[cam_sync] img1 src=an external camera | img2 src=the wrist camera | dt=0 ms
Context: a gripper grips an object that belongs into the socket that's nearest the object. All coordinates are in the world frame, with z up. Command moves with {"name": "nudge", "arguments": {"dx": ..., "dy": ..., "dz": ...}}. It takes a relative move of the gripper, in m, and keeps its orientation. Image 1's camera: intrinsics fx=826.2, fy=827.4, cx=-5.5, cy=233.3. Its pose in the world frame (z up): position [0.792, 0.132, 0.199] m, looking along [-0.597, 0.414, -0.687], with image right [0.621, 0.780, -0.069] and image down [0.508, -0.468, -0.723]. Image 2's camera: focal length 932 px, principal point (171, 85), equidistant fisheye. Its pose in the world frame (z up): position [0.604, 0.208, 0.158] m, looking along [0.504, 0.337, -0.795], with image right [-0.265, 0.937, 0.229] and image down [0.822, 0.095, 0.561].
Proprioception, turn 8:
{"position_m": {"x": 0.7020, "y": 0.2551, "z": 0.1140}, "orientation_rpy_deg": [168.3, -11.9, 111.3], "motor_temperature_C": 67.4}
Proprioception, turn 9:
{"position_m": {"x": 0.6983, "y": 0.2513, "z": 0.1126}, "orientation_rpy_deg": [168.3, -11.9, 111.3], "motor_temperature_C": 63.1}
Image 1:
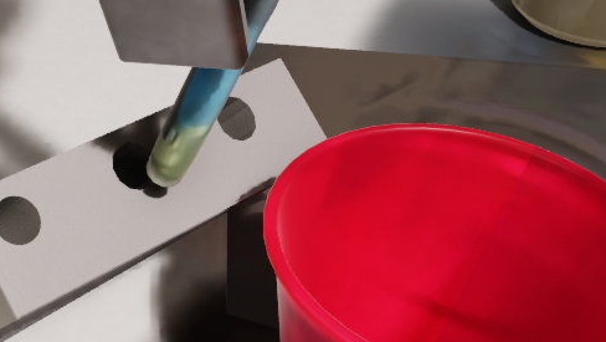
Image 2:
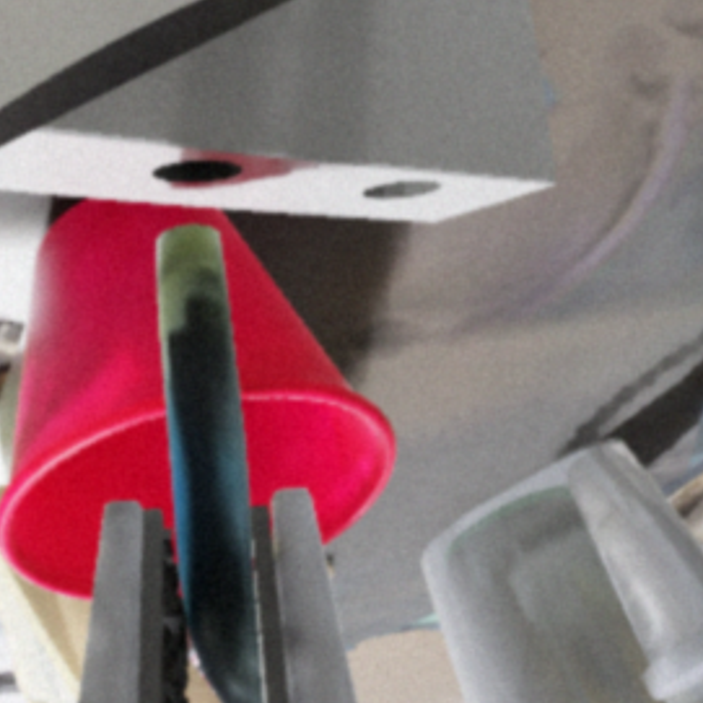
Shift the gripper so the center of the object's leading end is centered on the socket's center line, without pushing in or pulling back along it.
{"name": "nudge", "arguments": {"dx": -0.0043, "dy": -0.0005, "dz": 0.0033}}
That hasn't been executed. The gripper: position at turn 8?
{"x": 0.7020, "y": 0.2551, "z": 0.1140}
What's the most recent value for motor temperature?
63.1 C
